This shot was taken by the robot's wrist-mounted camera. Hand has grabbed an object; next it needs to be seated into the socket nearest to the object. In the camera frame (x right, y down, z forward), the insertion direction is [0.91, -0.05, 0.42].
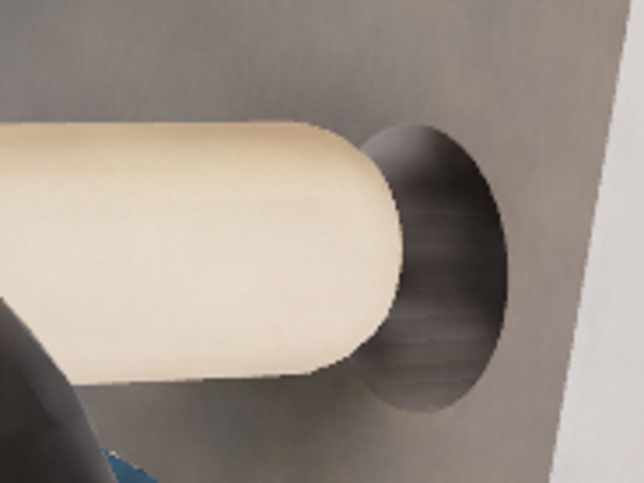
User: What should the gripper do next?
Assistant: Move the object 1.5 mm down in the image. Then slide it straight in.
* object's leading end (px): (361, 246)
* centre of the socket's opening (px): (411, 268)
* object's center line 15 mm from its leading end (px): (146, 252)
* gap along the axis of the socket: 3.4 mm
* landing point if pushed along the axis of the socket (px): (406, 243)
